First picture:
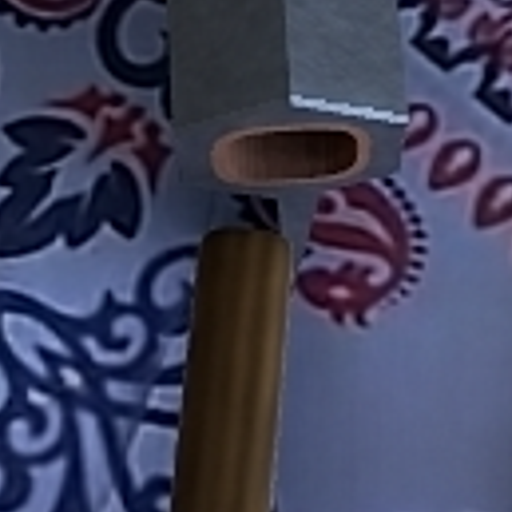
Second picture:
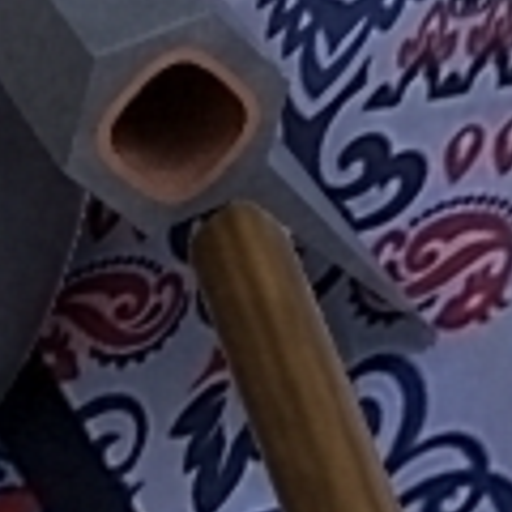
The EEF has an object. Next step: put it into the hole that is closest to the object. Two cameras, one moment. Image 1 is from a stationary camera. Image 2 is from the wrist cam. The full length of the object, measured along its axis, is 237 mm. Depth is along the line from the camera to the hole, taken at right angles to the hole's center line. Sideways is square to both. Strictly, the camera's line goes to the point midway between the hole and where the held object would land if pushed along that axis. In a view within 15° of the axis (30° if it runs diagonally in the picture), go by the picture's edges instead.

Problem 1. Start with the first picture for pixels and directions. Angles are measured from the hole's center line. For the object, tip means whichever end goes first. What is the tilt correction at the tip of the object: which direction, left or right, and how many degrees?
Left, 8°
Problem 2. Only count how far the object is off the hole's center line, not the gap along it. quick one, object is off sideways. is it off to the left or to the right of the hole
to the left
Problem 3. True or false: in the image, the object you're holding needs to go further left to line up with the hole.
False
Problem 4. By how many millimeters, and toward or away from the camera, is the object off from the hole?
8 mm away from the camera.
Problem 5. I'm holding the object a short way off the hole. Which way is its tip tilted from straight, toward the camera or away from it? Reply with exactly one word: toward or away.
away
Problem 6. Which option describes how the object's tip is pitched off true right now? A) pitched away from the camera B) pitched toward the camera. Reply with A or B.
A
